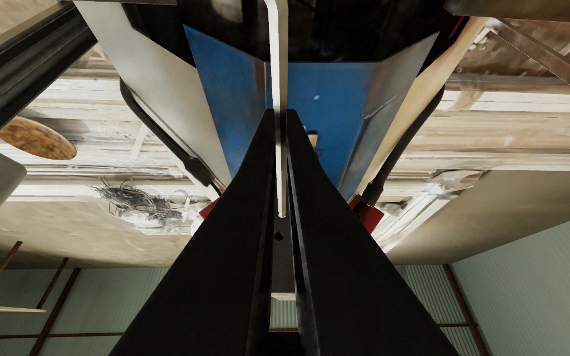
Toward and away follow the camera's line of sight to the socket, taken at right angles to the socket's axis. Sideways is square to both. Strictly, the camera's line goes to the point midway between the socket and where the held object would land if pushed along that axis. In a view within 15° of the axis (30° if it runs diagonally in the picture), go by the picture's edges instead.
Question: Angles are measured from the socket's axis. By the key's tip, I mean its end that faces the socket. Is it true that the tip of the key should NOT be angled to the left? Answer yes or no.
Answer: yes
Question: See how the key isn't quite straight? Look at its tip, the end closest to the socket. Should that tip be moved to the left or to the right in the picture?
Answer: Right
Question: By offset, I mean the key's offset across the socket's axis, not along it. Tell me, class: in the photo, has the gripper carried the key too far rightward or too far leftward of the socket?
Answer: It has carried it too far rightward.
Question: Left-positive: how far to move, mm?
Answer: 8.6 mm
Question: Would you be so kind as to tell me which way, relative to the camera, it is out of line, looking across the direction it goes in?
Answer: Away from the camera
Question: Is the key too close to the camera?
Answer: No.
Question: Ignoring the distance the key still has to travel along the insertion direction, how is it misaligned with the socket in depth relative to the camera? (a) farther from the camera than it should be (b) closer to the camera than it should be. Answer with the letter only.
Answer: a
